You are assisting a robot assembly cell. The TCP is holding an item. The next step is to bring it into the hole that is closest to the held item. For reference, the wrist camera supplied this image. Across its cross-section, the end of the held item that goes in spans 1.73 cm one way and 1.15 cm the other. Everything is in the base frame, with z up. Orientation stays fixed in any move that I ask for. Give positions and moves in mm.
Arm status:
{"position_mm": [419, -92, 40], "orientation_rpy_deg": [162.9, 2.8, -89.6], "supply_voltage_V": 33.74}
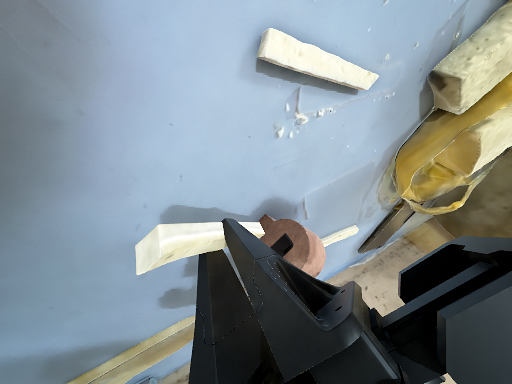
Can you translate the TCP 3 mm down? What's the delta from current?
[0, 0, -3]
